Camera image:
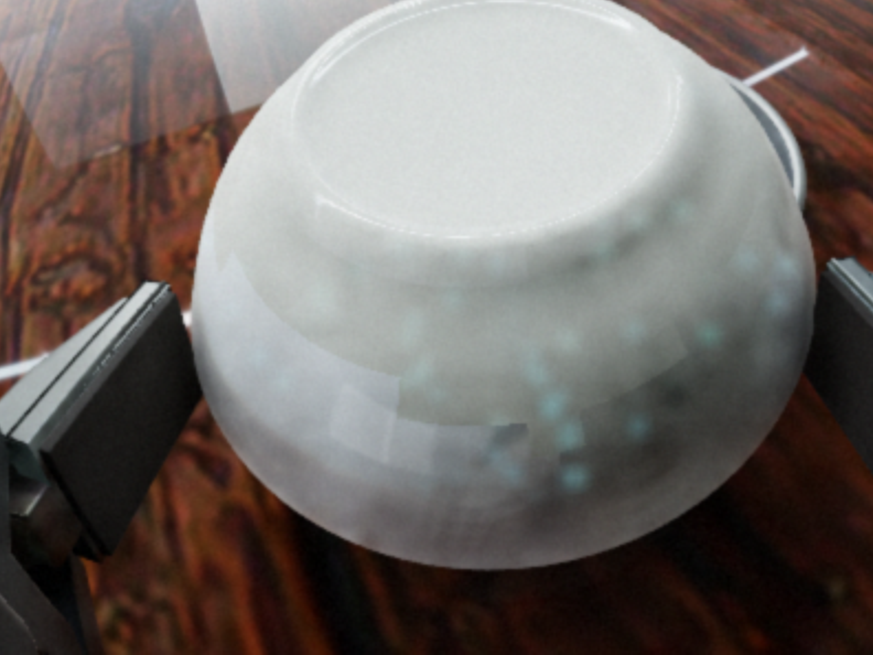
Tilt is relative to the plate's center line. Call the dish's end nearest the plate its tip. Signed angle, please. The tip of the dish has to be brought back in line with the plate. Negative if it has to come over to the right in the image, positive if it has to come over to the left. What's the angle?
1.5°

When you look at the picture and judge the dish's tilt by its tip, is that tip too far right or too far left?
The tip is too far right.

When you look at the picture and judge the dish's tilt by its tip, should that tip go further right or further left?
The tip should go further left.

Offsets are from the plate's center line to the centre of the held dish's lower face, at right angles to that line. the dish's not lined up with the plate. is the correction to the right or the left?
to the right

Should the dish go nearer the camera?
No

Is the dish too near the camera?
Yes

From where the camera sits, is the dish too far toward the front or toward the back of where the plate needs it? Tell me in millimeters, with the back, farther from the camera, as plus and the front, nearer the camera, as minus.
-34.1 mm
